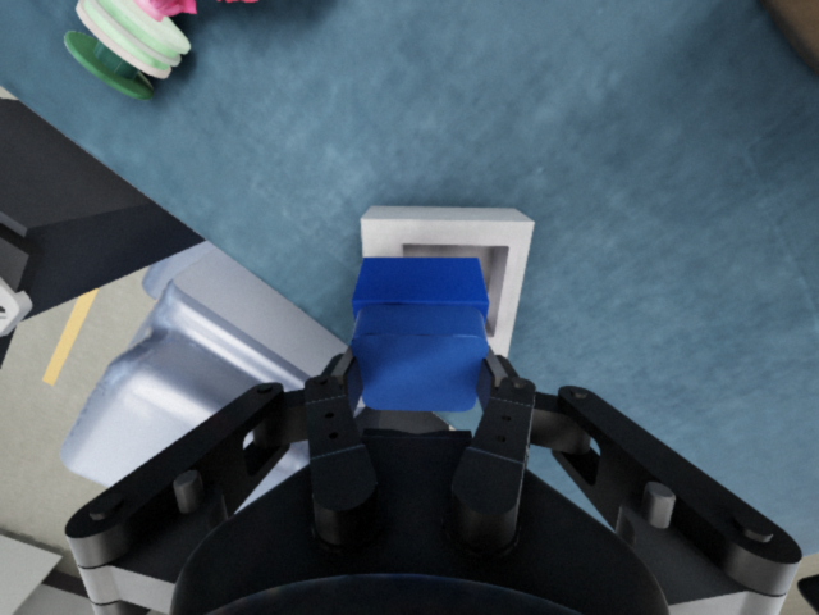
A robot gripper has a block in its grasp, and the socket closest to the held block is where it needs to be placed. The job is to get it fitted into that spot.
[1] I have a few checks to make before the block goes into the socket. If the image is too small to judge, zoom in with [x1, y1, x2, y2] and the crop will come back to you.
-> [190, 190, 540, 540]
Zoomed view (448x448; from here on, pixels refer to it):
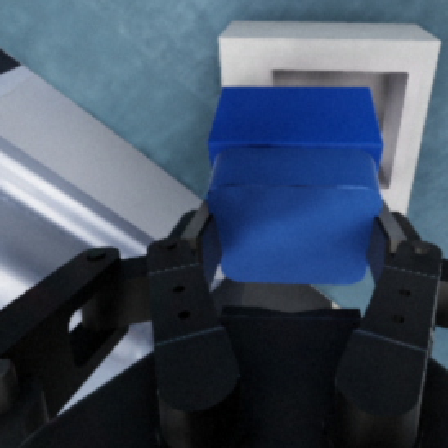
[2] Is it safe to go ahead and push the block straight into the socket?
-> Not yet. Swing the block's rear end 13 degrees toward the camera, pivoting on its leading end. Move the block 19.5 mm right and 2.5 mm away from the camera. Then guide it straight in.
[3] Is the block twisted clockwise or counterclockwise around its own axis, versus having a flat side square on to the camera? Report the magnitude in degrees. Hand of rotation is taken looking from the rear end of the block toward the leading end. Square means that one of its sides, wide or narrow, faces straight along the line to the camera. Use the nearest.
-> Counterclockwise, 1 degree
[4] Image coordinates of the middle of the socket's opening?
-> [333, 133]
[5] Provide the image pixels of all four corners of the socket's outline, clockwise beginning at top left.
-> [269, 69], [409, 72], [389, 189], [269, 186]
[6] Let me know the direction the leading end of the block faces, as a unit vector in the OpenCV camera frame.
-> [0.04, -0.66, 0.75]
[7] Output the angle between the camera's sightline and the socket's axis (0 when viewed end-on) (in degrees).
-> 26 degrees
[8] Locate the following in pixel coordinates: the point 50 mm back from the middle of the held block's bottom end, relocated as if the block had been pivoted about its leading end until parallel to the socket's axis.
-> [294, 204]
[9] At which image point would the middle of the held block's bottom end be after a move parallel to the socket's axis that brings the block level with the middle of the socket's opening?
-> [295, 132]
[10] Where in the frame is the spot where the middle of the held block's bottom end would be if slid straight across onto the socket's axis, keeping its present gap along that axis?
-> [335, 144]
